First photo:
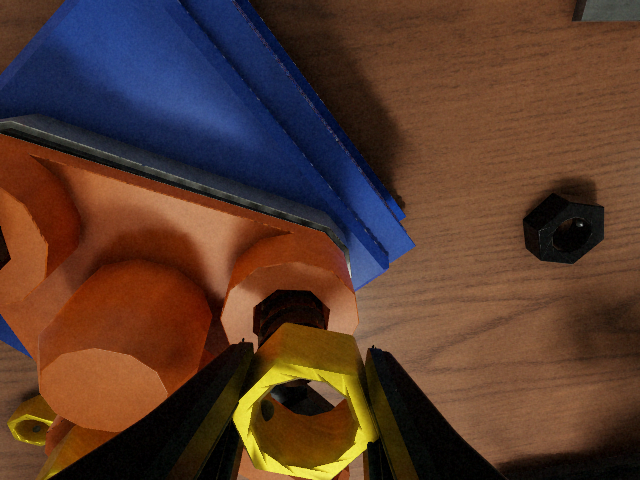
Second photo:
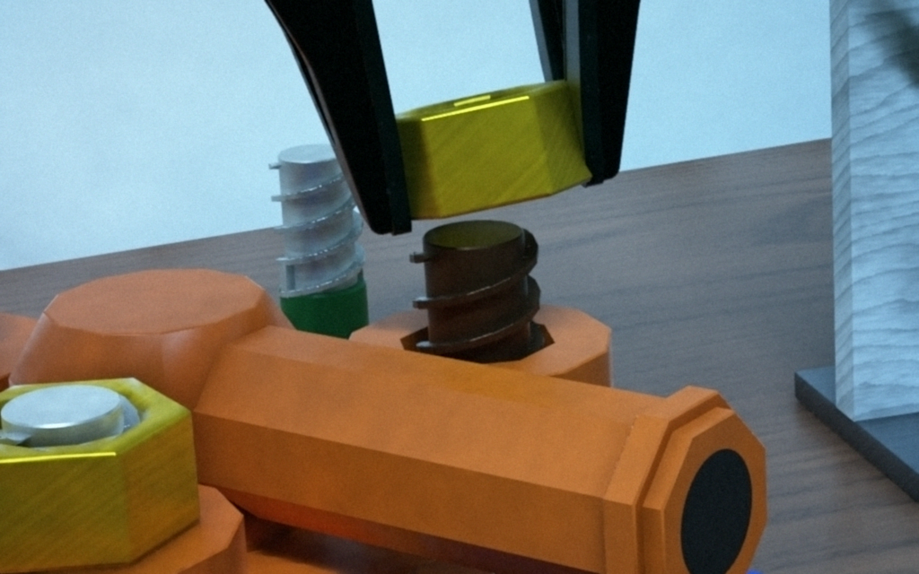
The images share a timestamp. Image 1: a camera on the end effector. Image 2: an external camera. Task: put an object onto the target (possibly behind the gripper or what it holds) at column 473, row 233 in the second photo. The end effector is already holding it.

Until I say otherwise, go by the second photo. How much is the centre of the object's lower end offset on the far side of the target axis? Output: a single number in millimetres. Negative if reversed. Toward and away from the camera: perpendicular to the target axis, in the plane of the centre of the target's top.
2
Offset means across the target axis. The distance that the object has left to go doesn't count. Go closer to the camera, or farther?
Closer.
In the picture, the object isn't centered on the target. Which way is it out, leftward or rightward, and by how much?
Rightward, 4 mm
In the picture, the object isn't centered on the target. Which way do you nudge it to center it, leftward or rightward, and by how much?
Leftward, 4 mm
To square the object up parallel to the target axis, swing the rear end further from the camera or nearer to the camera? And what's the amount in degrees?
Nearer, 10.3°
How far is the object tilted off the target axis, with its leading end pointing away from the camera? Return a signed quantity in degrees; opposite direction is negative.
-10.3
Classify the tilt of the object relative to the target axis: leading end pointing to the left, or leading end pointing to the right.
Right
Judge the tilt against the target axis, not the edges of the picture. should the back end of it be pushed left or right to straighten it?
right
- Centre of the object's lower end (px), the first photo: [307, 378]
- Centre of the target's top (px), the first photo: [292, 366]
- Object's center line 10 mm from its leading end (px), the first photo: [305, 405]
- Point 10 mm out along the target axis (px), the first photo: [293, 398]
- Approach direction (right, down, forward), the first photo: [-0.08, -0.46, 0.88]
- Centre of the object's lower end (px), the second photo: [493, 200]
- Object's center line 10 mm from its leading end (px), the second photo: [480, 137]
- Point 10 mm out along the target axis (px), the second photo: [469, 171]
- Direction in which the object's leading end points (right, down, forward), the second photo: [0.21, 0.97, 0.12]
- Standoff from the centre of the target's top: 5 mm
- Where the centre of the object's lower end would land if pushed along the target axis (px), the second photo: [495, 229]
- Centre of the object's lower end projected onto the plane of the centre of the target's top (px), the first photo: [306, 364]
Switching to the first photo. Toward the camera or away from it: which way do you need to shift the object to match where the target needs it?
Away
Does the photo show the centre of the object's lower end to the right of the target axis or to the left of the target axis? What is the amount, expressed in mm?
Right, 4 mm
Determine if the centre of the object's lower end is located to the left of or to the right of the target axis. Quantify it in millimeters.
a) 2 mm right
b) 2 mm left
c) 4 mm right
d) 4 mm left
c
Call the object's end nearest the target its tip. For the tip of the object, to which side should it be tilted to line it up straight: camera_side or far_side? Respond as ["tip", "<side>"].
["tip", "camera_side"]
